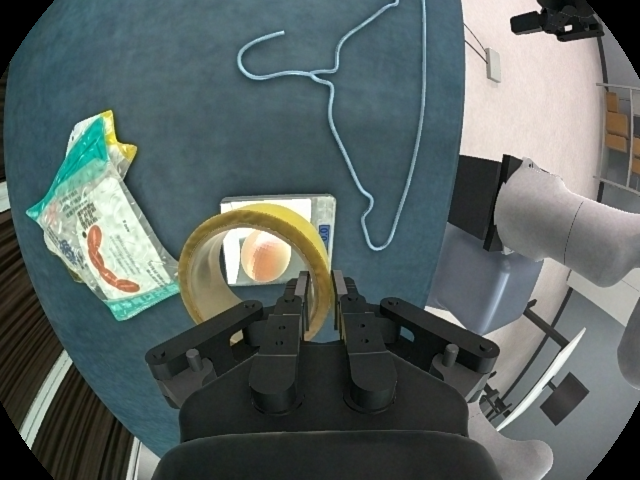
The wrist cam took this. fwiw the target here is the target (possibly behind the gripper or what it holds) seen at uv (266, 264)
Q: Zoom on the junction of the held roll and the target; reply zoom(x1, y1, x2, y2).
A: zoom(170, 160, 340, 330)
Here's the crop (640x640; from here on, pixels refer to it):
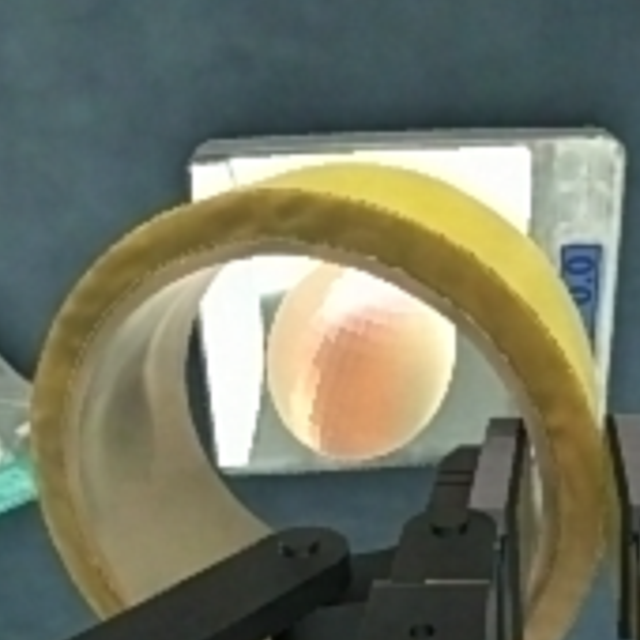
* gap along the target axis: 2.28 cm
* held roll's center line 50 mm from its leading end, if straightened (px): [365, 534]

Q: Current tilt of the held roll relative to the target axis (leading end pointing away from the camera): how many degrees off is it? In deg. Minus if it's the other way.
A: 9
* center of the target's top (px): [363, 394]
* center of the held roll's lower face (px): [359, 397]
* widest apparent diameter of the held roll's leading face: 462 px
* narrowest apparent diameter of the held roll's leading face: 426 px
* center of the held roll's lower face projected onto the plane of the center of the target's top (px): [357, 352]

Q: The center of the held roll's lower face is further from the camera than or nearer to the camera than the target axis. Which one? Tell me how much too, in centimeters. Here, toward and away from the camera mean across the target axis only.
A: nearer, 1.11 cm

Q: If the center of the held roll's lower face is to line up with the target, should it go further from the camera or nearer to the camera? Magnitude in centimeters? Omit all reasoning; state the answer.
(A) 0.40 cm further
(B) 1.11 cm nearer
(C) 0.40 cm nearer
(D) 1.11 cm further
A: D
